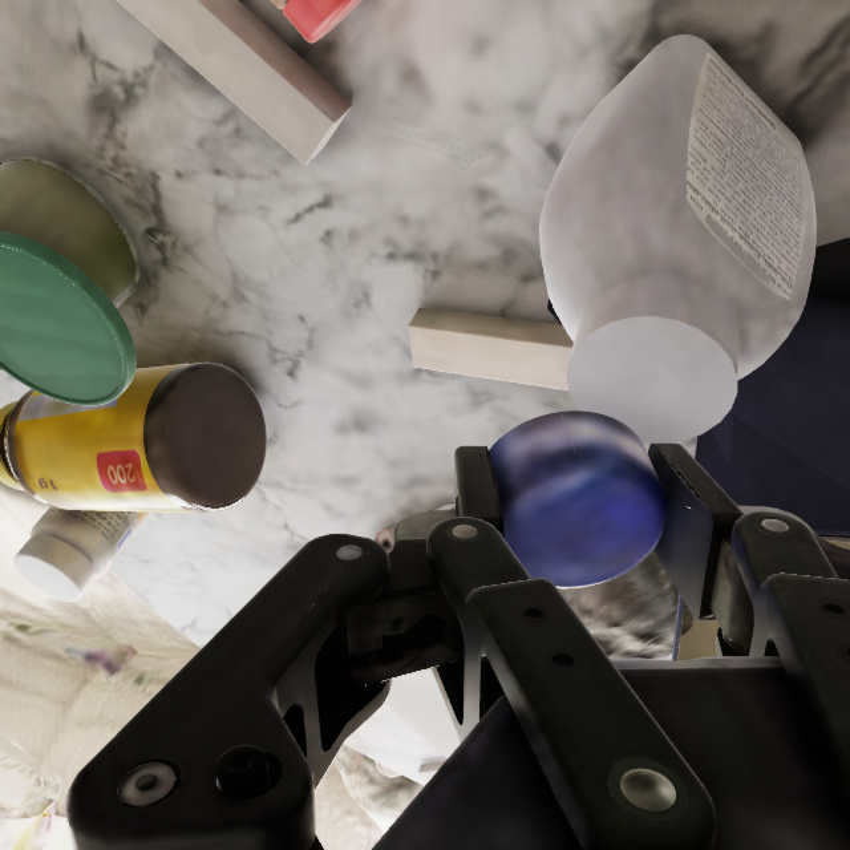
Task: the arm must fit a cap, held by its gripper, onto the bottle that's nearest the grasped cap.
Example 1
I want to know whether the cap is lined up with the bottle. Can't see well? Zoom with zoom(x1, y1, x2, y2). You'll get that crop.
zoom(360, 190, 840, 670)
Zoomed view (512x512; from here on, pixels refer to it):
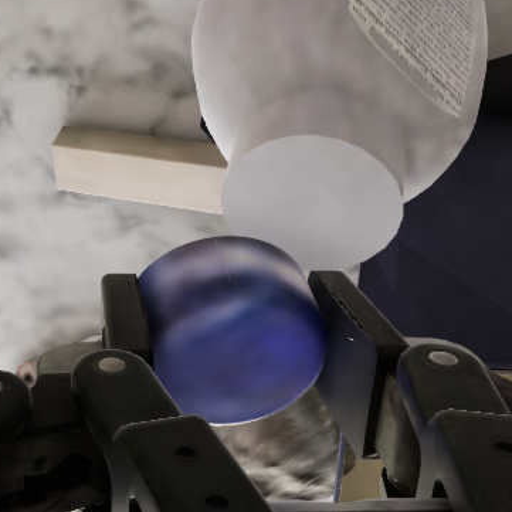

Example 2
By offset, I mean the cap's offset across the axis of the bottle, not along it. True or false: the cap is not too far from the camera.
False

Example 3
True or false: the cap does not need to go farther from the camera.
True

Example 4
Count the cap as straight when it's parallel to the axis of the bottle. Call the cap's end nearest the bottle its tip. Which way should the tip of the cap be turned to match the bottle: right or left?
Right

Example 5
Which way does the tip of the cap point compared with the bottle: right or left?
Left

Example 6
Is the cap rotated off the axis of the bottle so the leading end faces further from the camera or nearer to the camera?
further

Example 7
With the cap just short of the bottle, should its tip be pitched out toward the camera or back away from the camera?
Out toward the camera
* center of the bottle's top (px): (307,208)
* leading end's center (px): (215,308)
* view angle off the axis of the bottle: 40 degrees
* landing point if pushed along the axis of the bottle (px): (230,255)
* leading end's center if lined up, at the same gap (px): (296,262)
